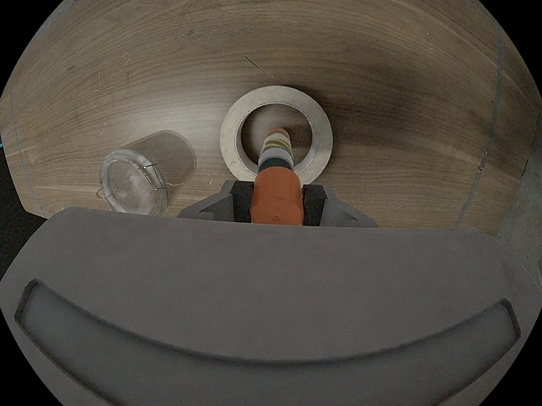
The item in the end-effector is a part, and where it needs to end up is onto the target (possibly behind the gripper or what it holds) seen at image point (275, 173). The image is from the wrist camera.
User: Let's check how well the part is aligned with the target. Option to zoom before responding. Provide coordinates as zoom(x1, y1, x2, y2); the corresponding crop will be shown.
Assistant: zoom(230, 140, 330, 240)
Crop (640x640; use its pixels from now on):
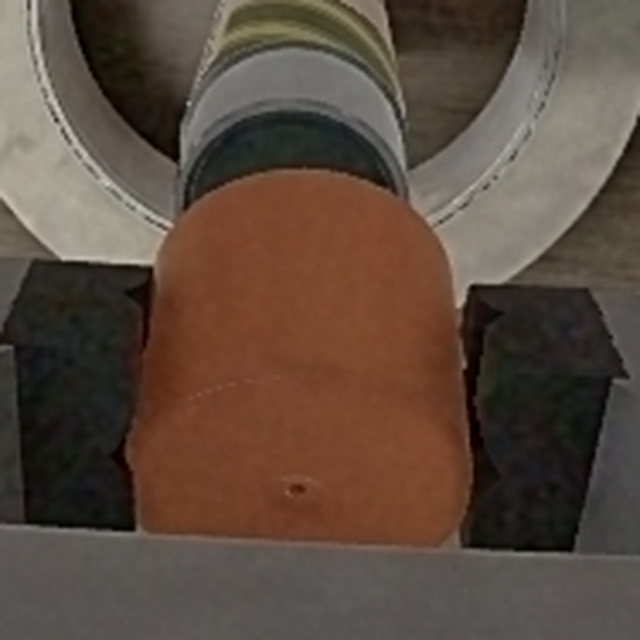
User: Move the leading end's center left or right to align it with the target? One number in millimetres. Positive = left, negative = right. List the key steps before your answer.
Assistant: Leading end at (302, 293), target at (290, 212)
Gap along the axis ≈ 18.9 mm
Pushed straight on, it lands at (305, 210)
Its miss has a component of 14.9 px right
Scale that way ≈ 9.88 px/mm
Offset = 14.9 / 9.88 = 1.5 mm
So: 1.5
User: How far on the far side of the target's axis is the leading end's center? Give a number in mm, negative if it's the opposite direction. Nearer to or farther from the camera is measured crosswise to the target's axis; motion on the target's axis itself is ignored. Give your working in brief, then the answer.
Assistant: Leading end at (302, 293), target at (290, 212)
Gap along the axis ≈ 18.9 mm
Pushed straight on, it lands at (305, 210)
Its miss has a component of 3.2 px to the near side
Scale that way ≈ 9.01 px/mm
Offset = 3.2 / 9.01 = 0.4 mm
So: -0.4
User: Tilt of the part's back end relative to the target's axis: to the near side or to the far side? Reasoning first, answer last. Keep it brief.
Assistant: Leading end at (302, 293)
20 mm back along its center line: (297, 456)
If it were straight, that would be at (297, 412)
The difference has a component of 47.0 px to the far side
At about 11.02 px/mm, that's 47.0 / 11.02 = 4.3 mm
Its back end leans asin(4.3 / 20) = 12° that way, so its leading end points to the near side
So: Far side
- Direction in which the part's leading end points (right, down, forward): [0.04, -0.69, 0.72]
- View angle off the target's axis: 23°
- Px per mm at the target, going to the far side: 9.0
